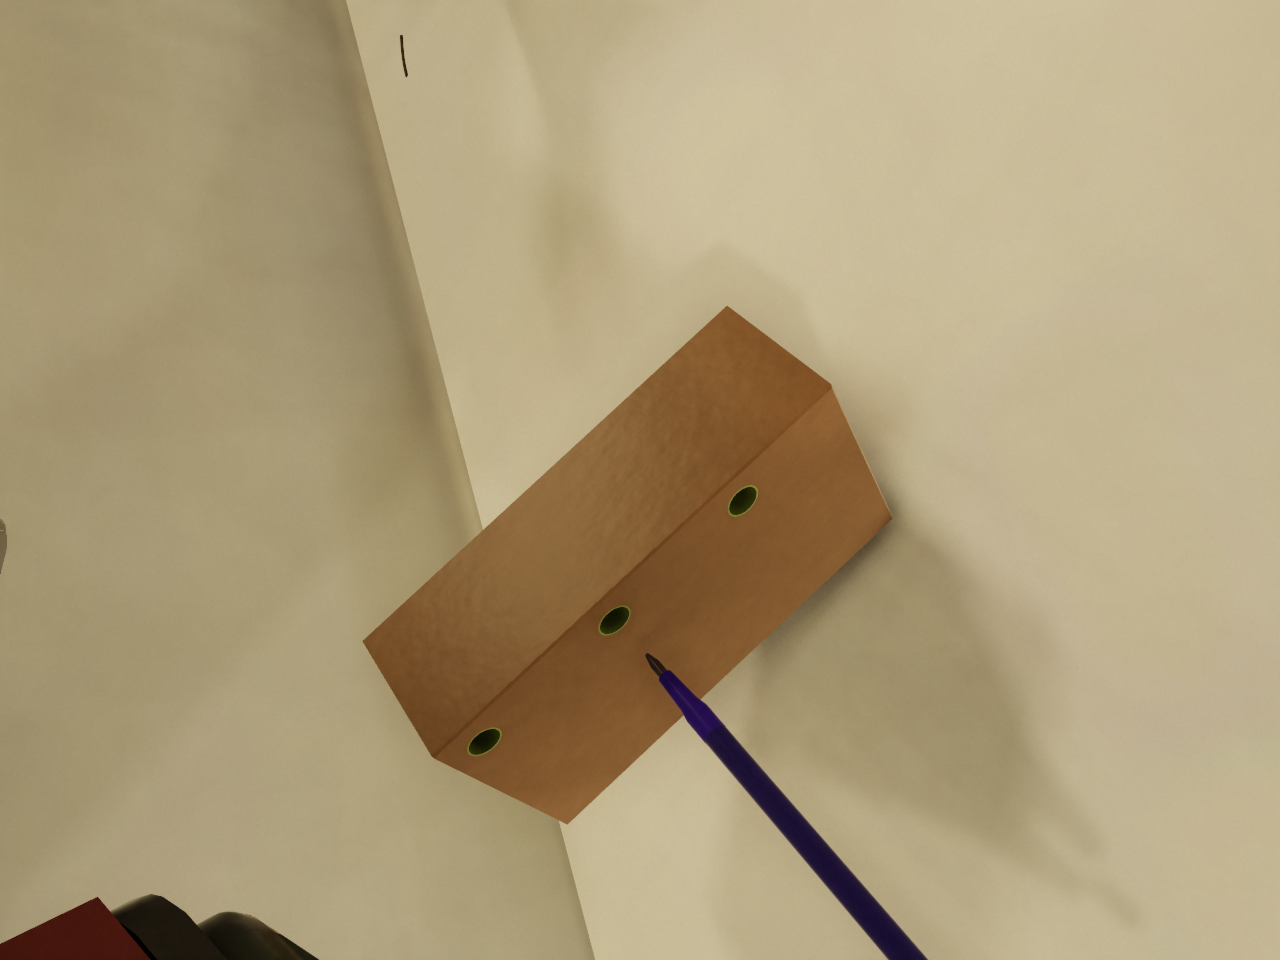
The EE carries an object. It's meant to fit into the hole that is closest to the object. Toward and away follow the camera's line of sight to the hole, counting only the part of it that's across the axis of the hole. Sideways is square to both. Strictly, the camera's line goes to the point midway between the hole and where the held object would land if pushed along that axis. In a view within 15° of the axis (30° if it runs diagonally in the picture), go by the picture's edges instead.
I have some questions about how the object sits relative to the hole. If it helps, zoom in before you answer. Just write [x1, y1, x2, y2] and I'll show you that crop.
[550, 600, 750, 800]
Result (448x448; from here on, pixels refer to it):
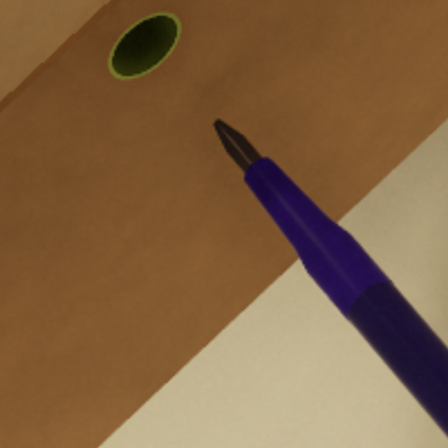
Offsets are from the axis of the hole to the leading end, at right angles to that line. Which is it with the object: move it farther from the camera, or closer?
Move it closer to the camera, 9 mm.
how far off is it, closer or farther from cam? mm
farther, 9 mm
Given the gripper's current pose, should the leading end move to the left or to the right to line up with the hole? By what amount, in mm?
0 mm
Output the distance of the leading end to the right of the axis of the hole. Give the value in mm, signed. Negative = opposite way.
0
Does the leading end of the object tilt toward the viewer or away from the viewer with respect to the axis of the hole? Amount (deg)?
away, 1°
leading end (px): (217, 122)
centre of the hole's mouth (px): (144, 46)
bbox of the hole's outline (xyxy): [112, 15, 177, 76]
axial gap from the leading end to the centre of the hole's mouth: 3 mm
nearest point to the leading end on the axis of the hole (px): (169, 75)
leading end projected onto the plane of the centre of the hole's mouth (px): (192, 93)
